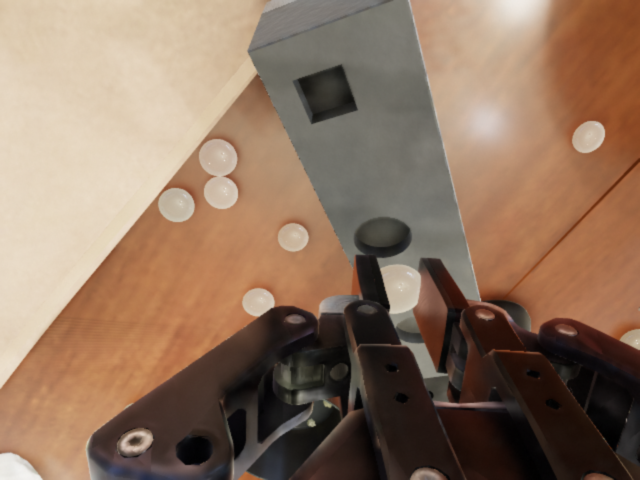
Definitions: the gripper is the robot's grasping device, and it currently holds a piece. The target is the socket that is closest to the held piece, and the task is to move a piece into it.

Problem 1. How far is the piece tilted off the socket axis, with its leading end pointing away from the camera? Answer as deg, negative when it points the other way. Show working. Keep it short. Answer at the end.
If it were straight, the piece would be seen about 49° from end-on
It's seen about 44° from end-on
Its tail end leans 49 - 44 = 5° closer to the camera, so its leading end points farther from the camera
Answer: 5

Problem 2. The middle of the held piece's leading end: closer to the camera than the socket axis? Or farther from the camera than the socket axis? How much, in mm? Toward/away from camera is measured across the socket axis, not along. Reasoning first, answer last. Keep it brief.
Leading end at [393, 280], socket at [382, 238]
Gap along the axis ≈ 23.7 mm
Pushed straight in, it lands at [390, 233]
Its miss has a component of 4.0 px closer to the camera
Scale that way ≈ 1.86 px/mm
Offset = 4.0 / 1.86 = 2.2 mm
Answer: 2.2 mm closer

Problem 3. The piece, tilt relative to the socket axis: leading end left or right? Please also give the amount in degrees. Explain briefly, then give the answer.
Leading end at [393, 280]
10 mm back along its center line: [397, 301]
If it were straight, that would be at [395, 303]
The difference has a component of 2.5 px right
At about 3.03 px/mm, that's 2.5 / 3.03 = 0.8 mm
Its tail end leans asin(0.8 / 10) = 5° that way, so its leading end points left
Answer: 5° left

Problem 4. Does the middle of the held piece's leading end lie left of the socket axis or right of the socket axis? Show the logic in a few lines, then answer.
Leading end at [393, 280], socket at [382, 238]
Gap along the axis ≈ 23.7 mm
Pushed straight in, it lands at [390, 233]
Its miss has a component of 8.6 px right
Scale that way ≈ 2.62 px/mm
Offset = 8.6 / 2.62 = 3.3 mm
Answer: right
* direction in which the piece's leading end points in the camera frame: [-0.01, -0.62, 0.79]
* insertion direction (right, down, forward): [0.06, -0.70, 0.71]
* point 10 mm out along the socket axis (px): [383, 257]
